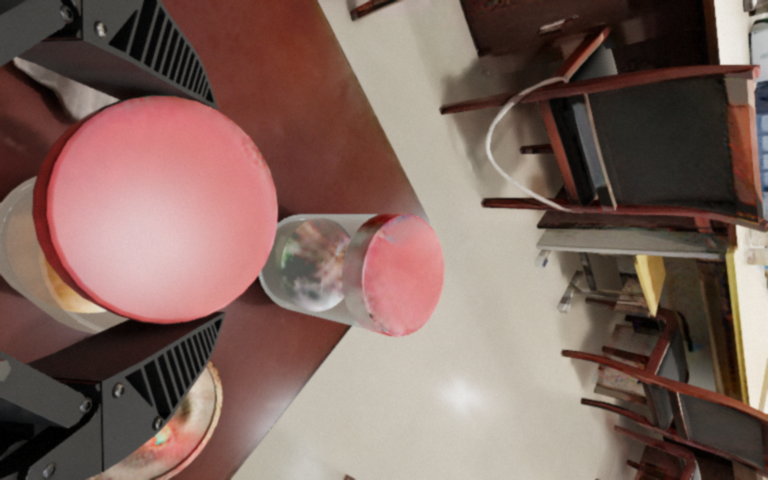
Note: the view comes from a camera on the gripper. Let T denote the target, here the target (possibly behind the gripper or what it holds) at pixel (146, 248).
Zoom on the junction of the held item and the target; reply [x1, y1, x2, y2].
[0, 0, 460, 460]
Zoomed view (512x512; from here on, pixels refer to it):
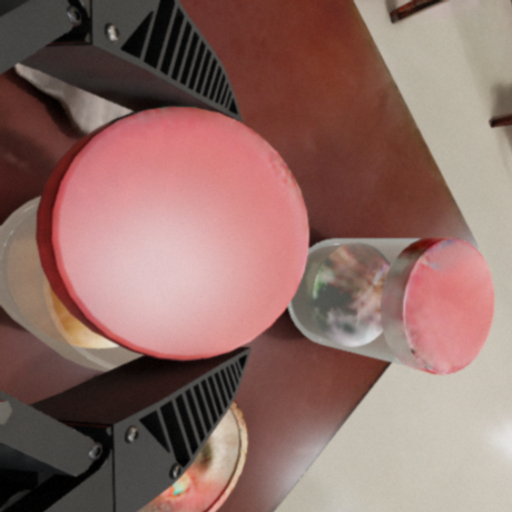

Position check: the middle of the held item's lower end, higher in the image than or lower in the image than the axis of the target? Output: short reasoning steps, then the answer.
Leading end at (181, 234), target at (162, 277)
Gap along the axis ≈ 16.0 mm
Pushed straight on, it lands at (163, 235)
Its miss has a component of 42.0 px toward the top of the picture
Scale that way ≈ 3.05 px/mm
Offset = 42.0 / 3.05 = 13.8 mm
Answer: Higher

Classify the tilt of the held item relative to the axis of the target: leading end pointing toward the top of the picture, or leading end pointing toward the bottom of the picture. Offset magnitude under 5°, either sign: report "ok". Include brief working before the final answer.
Leading end at (181, 234)
10 mm back along its center line: (194, 234)
If it were straight, that would be at (194, 234)
The difference has a component of 0.2 px toward the bottom of the picture
At about 3.42 px/mm, that's 0.2 / 3.42 = 0.1 mm
Its rear end leans asin(0.1 / 10) = 1° that way, so its leading end points toward the top of the picture
Answer: ok

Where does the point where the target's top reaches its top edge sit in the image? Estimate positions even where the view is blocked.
(169, 178)

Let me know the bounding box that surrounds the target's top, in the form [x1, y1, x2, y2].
[43, 178, 254, 374]

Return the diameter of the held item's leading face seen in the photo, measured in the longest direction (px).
252 px

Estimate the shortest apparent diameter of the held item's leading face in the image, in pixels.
237 px

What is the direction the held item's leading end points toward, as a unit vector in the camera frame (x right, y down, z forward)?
[-0.72, -0.05, 0.69]

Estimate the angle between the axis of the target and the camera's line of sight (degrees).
18°
